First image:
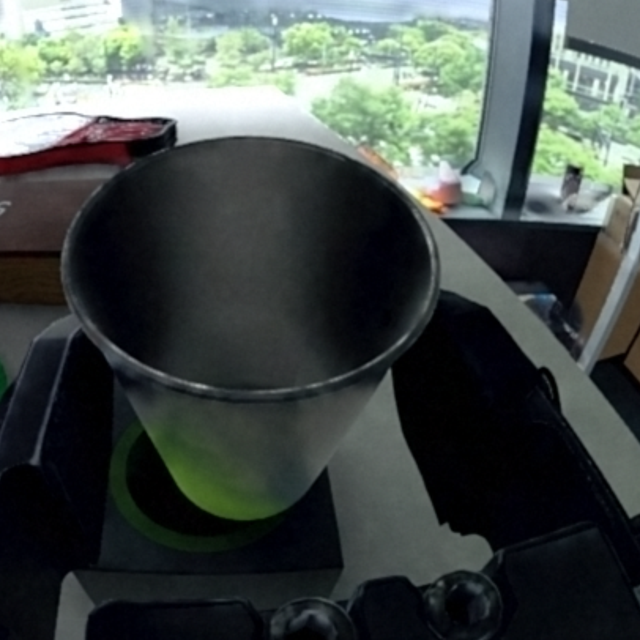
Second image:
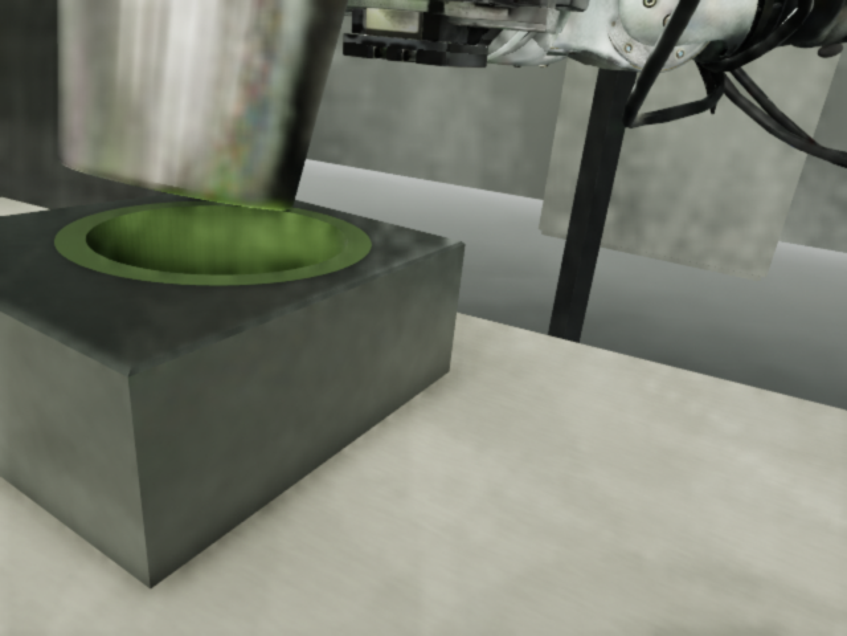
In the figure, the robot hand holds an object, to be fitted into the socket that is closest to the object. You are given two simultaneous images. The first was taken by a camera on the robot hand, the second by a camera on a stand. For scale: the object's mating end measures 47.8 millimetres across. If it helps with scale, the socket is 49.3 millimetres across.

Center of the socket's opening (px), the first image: [206, 464]
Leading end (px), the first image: [244, 448]
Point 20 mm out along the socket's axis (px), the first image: [203, 422]
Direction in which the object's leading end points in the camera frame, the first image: [0.05, 0.66, 0.75]
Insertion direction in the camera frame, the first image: [0.04, 0.82, 0.58]
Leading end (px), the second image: [183, 187]
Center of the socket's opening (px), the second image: [224, 234]
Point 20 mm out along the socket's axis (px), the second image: [221, 131]
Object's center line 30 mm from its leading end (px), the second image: [204, 34]
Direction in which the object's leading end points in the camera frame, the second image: [-0.22, 0.96, 0.19]
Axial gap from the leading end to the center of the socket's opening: 7.4 mm
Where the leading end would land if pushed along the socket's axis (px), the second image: [185, 222]
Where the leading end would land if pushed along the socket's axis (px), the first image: [244, 463]

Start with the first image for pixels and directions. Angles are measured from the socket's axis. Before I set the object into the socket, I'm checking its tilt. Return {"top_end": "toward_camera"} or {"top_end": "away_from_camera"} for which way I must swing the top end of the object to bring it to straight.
{"top_end": "away_from_camera"}

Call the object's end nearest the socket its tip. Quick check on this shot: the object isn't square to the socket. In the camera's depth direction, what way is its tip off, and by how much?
Away from the camera, 13°

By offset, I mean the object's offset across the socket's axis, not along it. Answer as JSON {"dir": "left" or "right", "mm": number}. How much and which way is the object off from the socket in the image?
{"dir": "right", "mm": 11.5}

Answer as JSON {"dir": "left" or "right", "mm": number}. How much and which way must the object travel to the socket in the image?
{"dir": "left", "mm": 11.5}

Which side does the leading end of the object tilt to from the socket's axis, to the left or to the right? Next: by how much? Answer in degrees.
0 degrees

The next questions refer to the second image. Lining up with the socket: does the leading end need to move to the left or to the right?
Right

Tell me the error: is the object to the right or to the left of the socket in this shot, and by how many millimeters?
To the left, 7.5 millimeters
